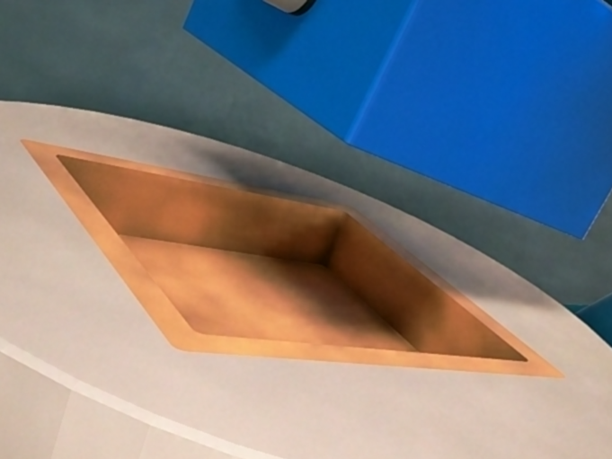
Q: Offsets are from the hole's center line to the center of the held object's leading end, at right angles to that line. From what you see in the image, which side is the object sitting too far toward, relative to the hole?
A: The right
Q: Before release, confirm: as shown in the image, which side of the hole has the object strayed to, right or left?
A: Right
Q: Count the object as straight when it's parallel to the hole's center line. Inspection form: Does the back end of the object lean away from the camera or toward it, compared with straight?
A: The back end leans 4° away from the camera.
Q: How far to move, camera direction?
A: 28.4 mm toward the camera.
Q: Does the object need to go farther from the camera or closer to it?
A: Closer to the camera, by 28.4 mm.
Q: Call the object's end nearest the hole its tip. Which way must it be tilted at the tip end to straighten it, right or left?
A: right
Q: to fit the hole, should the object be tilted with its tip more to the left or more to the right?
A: right
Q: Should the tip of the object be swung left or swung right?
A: It should be swung right.
